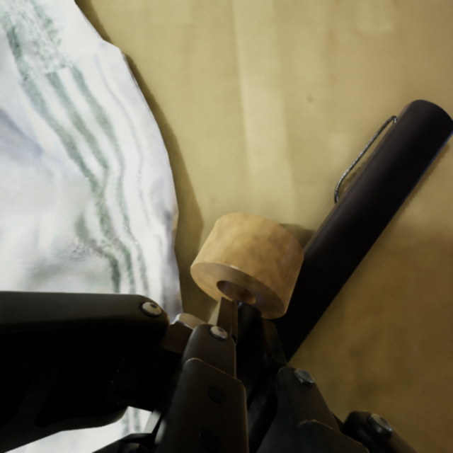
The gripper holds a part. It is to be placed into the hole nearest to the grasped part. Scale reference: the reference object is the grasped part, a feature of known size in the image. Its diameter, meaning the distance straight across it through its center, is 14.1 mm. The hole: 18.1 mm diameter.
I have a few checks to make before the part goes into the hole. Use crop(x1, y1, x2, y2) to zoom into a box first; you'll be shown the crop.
crop(180, 240, 300, 360)
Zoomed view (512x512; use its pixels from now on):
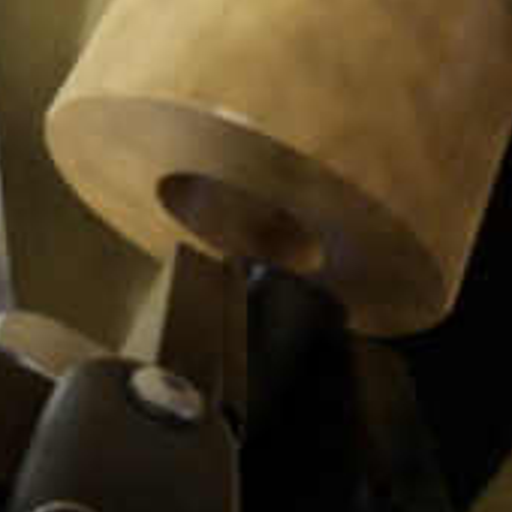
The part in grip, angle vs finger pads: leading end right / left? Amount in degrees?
0°
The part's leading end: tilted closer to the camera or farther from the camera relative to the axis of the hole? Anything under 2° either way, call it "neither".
closer
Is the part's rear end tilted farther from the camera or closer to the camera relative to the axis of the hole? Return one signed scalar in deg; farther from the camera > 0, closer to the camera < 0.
7
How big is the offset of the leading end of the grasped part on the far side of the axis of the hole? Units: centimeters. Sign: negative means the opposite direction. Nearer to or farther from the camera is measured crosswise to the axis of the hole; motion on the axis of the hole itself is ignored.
0.3
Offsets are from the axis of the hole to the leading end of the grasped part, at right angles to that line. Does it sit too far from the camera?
Yes.
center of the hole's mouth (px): (237, 224)
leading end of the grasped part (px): (290, 279)
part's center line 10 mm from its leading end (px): (251, 375)
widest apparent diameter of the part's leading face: 144 px
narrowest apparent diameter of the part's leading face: 33 px
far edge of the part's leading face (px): (282, 293)
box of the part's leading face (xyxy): [226, 245, 357, 313]
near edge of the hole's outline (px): (249, 190)
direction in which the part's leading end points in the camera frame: [0.41, -0.80, 0.43]
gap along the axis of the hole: 0.2 cm
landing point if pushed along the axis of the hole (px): (297, 263)
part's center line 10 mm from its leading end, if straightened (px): (251, 373)
